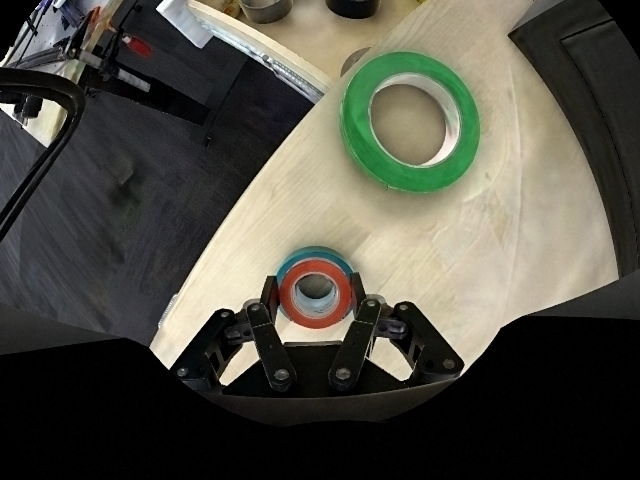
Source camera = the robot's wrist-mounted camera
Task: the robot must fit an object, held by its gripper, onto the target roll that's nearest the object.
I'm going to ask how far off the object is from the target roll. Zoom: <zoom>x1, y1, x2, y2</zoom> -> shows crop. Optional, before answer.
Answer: <zoom>220, 200, 370, 350</zoom>
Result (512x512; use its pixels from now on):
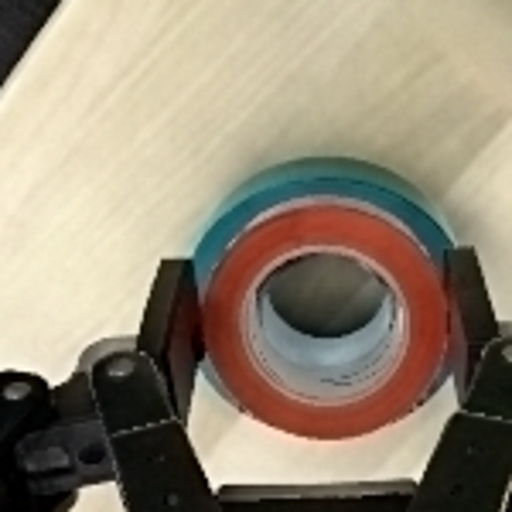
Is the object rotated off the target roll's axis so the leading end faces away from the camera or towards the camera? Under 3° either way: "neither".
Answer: Away
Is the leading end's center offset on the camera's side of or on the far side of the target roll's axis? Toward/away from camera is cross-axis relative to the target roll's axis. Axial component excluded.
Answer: Camera's side
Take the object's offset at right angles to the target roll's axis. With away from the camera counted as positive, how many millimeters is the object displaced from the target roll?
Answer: -8.2 mm
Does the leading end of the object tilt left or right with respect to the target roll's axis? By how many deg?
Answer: 1° right
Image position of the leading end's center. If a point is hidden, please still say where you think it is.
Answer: (326, 304)
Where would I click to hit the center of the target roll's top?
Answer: (326, 318)
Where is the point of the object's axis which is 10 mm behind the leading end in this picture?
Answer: (325, 315)
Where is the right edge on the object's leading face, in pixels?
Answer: (439, 308)
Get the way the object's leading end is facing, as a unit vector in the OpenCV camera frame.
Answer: [0.00, -0.04, 1.00]
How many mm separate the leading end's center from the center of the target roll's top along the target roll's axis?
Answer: 9.2 mm
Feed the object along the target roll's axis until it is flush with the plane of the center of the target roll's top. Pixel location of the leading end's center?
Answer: (326, 288)
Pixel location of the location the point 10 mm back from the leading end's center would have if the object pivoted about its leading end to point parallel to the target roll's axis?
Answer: (325, 323)
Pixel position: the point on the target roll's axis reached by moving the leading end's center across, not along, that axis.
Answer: (325, 335)
